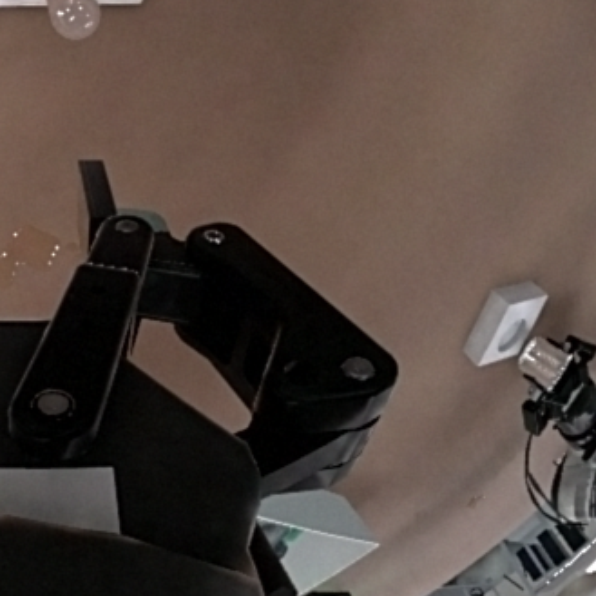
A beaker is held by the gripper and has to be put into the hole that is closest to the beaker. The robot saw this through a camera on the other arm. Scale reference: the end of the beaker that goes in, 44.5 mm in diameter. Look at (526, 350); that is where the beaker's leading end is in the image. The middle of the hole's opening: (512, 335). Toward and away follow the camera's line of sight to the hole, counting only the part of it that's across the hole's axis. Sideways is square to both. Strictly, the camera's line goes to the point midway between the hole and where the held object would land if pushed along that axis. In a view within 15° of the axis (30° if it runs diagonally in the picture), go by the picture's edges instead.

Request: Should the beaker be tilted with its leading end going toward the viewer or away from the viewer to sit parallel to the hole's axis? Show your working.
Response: If it were straight, the beaker would be seen about 67° from end-on
It's seen about 80° from end-on
Its back end leans 80 - 67 = 13° away from the viewer, so its leading end points toward the viewer
Final answer: Away
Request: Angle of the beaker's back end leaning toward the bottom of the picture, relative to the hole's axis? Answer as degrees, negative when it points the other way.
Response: -9
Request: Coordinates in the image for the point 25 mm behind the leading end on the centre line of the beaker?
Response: (541, 360)
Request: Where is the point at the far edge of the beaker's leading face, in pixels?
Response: (528, 353)
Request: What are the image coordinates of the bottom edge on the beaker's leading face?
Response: (517, 365)
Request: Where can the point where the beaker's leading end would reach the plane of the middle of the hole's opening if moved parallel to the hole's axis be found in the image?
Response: (517, 341)
